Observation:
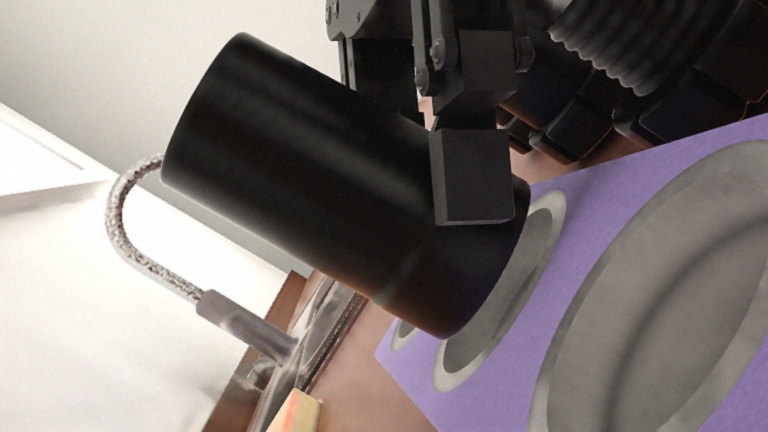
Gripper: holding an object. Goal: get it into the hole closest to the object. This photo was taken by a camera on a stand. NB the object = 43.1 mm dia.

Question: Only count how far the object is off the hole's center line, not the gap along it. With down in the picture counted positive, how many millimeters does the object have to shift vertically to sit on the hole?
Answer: 4.3 mm
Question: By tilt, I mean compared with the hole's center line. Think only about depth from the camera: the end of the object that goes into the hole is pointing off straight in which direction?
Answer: Away from the camera
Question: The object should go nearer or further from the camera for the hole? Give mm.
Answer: Further, 1.5 mm.
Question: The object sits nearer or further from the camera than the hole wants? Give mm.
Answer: Nearer, 1.5 mm.
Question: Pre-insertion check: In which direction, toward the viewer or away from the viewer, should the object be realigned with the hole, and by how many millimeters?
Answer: Away from the viewer, 1.5 mm
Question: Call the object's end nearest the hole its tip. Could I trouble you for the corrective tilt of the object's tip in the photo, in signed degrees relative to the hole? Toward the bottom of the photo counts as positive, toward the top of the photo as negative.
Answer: +3°
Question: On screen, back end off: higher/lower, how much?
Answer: Lower, 3°
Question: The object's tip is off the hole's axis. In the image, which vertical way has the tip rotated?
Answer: Up
